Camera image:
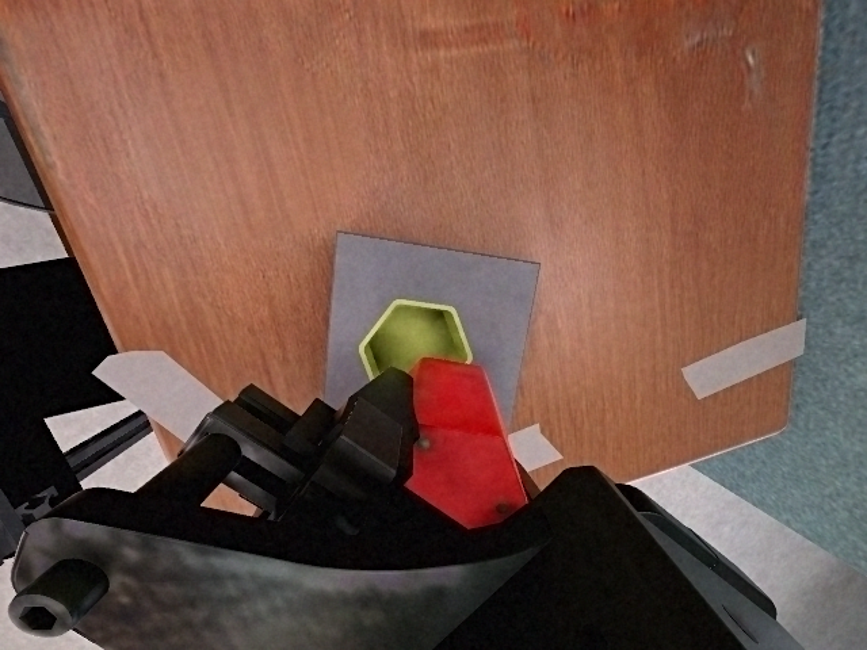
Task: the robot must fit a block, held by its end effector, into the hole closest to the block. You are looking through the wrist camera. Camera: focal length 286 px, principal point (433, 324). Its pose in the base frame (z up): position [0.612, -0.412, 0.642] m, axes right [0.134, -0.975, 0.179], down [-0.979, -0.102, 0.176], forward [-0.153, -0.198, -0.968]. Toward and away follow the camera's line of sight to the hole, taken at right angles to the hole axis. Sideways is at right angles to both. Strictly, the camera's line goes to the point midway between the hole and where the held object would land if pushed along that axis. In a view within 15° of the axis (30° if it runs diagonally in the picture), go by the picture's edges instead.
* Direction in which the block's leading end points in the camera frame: [0.04, -0.28, 0.96]
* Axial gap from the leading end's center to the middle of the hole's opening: 16.9 mm

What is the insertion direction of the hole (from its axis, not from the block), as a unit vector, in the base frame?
[0.00, 0.00, -1.00]
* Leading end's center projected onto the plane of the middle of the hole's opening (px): (433, 389)

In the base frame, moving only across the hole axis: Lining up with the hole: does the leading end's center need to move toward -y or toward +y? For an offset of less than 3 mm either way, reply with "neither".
+y
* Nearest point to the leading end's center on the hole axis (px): (421, 367)
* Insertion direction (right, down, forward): [-0.18, -0.18, 0.97]
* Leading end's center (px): (441, 407)

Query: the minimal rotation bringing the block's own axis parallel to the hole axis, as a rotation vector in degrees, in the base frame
[12, 8, 0]

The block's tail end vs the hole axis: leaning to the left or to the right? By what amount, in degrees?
Left, 14°
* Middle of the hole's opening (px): (416, 354)

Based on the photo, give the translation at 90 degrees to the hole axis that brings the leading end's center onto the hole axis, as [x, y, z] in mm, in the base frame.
[15.3, 9.7, 0.0]

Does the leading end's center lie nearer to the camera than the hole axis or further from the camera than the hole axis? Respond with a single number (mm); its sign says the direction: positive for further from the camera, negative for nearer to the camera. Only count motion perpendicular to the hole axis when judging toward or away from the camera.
+18.1

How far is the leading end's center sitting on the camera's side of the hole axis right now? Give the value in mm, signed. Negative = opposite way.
-18.1
